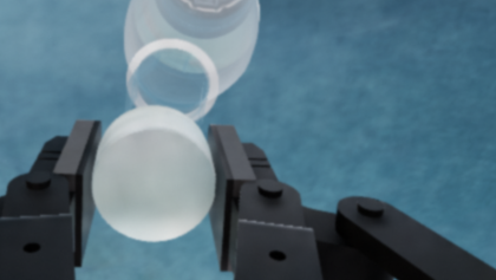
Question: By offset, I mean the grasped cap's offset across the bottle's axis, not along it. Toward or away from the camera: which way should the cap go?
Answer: Toward the camera
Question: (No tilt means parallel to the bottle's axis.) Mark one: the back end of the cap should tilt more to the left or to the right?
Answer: left
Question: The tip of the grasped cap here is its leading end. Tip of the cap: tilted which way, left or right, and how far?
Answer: 8.1° to the left
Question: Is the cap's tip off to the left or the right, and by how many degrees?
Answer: The left, 8.1°
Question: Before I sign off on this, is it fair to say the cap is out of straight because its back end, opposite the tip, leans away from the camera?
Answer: No
